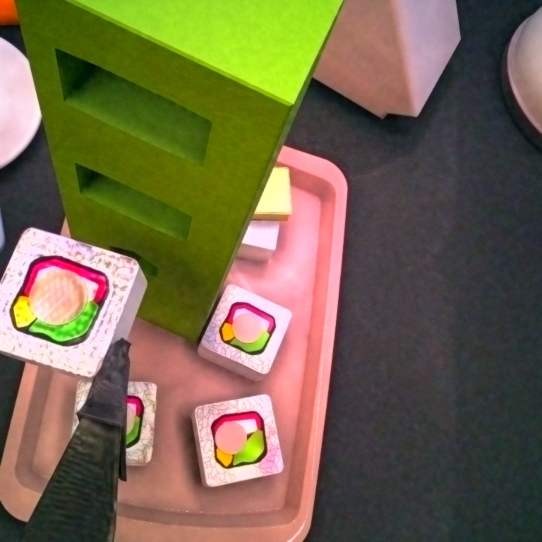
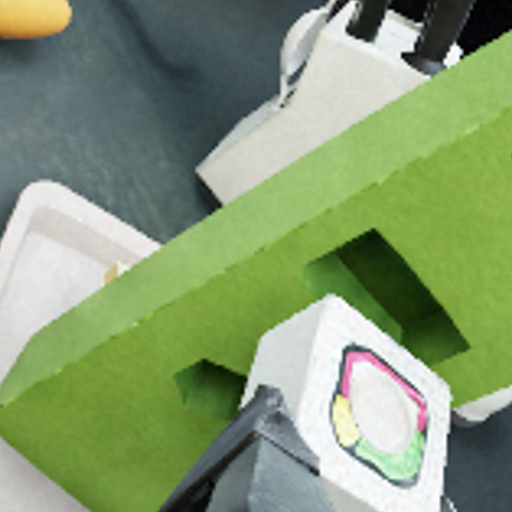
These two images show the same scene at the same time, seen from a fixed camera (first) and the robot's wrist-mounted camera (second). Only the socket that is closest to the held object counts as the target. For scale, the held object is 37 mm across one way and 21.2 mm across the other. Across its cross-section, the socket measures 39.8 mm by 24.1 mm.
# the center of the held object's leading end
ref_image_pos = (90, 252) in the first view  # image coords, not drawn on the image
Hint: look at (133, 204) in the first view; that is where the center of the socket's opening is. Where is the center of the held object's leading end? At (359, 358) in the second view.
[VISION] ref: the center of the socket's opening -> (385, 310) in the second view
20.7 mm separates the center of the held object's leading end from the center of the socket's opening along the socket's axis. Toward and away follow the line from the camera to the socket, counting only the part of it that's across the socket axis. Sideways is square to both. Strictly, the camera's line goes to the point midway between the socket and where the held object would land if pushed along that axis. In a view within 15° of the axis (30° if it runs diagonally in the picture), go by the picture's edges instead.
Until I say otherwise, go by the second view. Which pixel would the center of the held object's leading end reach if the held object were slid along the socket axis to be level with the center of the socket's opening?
(372, 297)

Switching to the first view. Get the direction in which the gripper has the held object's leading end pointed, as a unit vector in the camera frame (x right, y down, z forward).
[0.29, -0.91, 0.28]

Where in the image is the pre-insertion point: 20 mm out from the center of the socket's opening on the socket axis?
(105, 256)

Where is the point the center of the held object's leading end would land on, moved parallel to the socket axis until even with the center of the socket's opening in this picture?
(120, 199)

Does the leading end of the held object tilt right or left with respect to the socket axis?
left

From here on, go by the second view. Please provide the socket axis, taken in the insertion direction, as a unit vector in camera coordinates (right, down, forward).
[0.18, -0.63, 0.75]

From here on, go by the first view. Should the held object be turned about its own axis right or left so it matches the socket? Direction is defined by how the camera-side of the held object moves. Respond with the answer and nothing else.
right

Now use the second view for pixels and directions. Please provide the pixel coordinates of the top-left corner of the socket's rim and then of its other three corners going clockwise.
(291, 272), (377, 225), (474, 347), (391, 382)

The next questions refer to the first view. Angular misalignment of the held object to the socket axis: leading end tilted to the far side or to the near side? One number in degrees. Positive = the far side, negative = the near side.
-4

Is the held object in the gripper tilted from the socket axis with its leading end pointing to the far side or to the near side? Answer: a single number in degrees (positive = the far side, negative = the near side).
-4

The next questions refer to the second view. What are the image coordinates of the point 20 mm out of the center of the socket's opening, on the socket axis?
(374, 369)

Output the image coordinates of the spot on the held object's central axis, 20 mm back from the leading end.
(344, 437)

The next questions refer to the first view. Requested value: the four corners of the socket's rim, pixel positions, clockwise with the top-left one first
(74, 161), (192, 215), (186, 243), (80, 194)

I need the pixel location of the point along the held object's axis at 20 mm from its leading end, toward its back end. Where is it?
(66, 311)

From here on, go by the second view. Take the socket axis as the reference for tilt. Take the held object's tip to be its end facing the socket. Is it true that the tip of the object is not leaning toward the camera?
No

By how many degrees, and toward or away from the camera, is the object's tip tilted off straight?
8 degrees, toward the camera.
